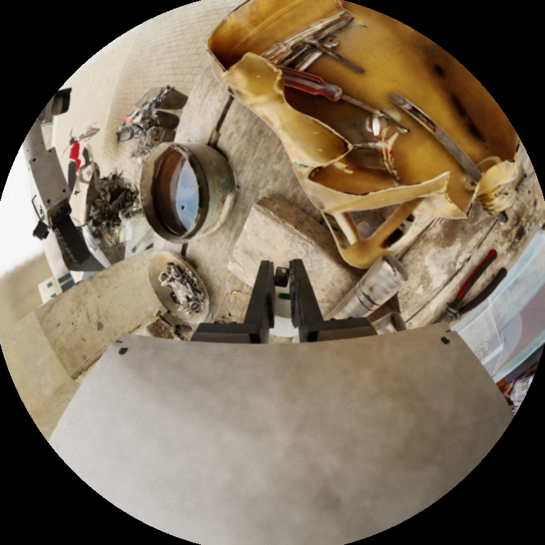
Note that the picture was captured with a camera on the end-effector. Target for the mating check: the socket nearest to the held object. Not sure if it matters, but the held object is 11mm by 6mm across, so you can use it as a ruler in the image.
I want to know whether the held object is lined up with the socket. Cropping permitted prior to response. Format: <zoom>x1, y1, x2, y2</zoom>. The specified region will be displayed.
<zoom>240, 230, 340, 330</zoom>
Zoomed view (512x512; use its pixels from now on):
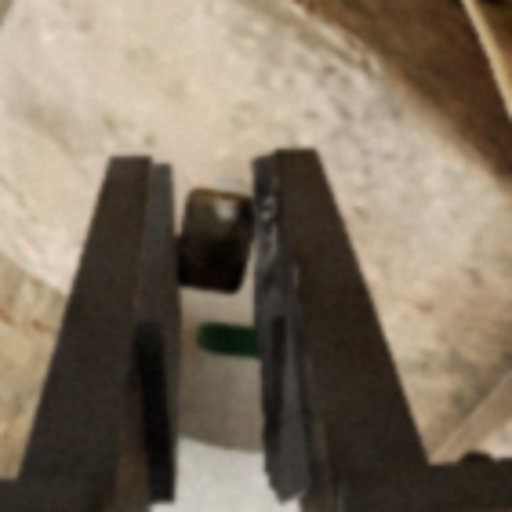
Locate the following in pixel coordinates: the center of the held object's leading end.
(205, 285)
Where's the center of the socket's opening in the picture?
(240, 341)
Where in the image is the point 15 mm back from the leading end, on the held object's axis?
(224, 201)
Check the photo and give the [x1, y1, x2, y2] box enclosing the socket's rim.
[201, 321, 279, 360]
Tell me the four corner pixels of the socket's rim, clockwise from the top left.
(203, 321), (277, 332), (279, 360), (201, 350)
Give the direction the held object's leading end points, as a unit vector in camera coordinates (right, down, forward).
[-0.16, 0.87, 0.47]
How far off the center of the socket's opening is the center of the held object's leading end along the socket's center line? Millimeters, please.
11.1 mm
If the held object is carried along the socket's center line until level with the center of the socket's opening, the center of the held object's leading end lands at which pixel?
(194, 341)
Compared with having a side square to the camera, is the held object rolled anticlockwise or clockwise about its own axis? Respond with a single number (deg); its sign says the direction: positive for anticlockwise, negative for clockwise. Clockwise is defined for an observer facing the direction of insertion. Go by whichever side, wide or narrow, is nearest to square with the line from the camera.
7
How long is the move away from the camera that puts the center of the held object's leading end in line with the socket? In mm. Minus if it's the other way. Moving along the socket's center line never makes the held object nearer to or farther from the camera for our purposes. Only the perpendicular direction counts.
2.5
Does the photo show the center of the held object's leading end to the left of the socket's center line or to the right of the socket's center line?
left
